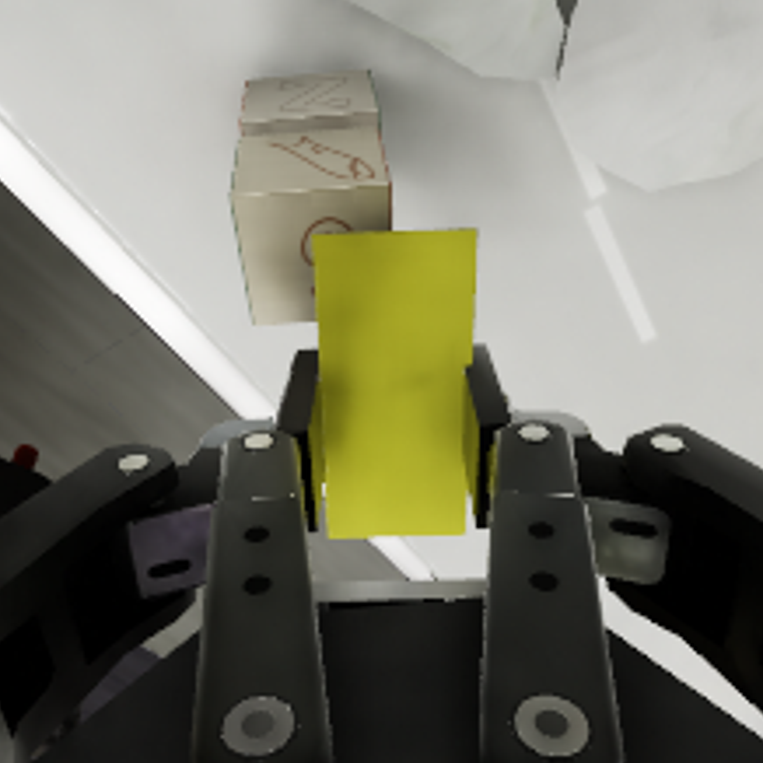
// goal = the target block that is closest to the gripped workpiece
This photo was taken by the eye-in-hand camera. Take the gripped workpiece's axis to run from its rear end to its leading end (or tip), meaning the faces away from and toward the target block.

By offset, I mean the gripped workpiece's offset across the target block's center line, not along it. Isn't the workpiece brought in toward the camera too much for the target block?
No
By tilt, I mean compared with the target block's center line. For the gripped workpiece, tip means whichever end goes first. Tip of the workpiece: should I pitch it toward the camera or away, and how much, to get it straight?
Away, 6°
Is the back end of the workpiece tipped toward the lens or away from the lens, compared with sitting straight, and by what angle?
Away from the lens, 6°
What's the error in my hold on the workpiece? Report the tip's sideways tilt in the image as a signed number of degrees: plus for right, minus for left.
4°
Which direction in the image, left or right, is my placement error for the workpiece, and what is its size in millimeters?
Right, 13.3 mm
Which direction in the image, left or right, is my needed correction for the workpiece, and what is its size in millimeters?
Left, 13.3 mm
